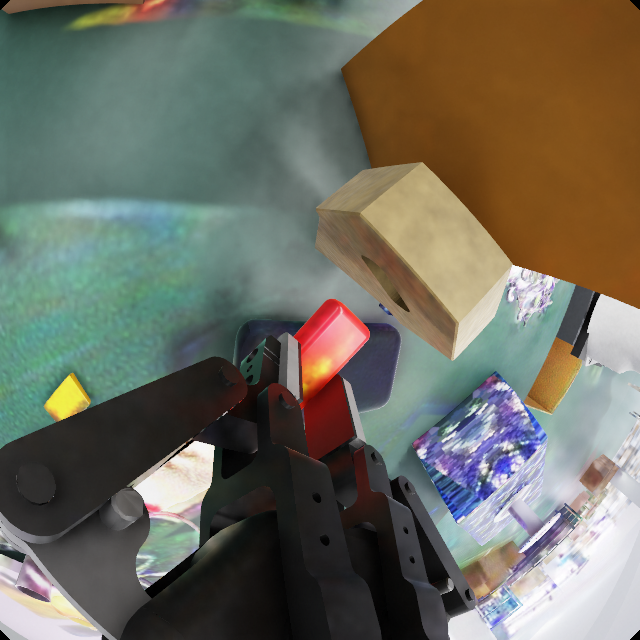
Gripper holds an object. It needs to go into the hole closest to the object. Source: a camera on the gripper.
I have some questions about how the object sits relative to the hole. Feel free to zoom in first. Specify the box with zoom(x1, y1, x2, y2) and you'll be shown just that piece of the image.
zoom(210, 230, 420, 440)
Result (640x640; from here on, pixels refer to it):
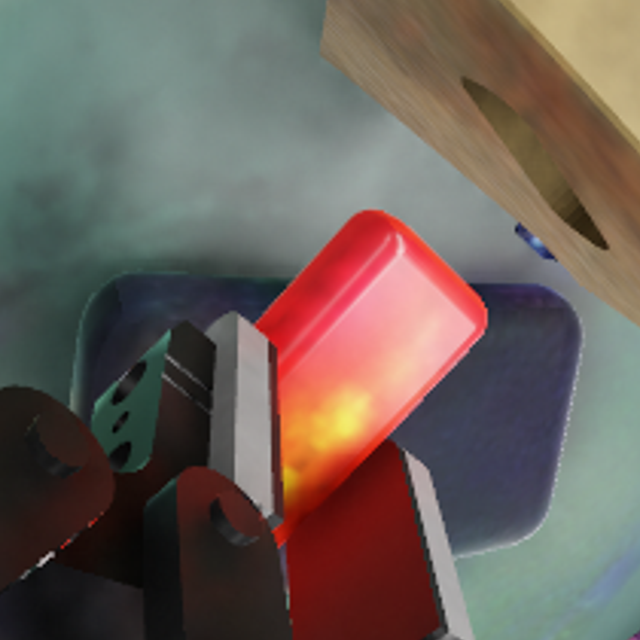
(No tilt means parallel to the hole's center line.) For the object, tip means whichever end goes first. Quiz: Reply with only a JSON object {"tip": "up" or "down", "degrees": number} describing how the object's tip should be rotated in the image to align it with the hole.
{"tip": "down", "degrees": 5.4}
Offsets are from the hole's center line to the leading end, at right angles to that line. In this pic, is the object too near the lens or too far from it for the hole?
Too far
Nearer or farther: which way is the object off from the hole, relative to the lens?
Farther
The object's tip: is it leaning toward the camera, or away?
toward
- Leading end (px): (438, 256)
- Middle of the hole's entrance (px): (536, 165)
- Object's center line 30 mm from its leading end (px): (290, 417)
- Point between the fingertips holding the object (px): (281, 461)
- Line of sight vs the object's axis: 88.0°
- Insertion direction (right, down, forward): [0.74, -0.67, -0.01]
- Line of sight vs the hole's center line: 77.2°
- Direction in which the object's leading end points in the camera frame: [0.67, -0.74, -0.05]
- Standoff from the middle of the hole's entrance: 18 mm
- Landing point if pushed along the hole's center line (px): (532, 170)
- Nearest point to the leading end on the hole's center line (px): (440, 254)
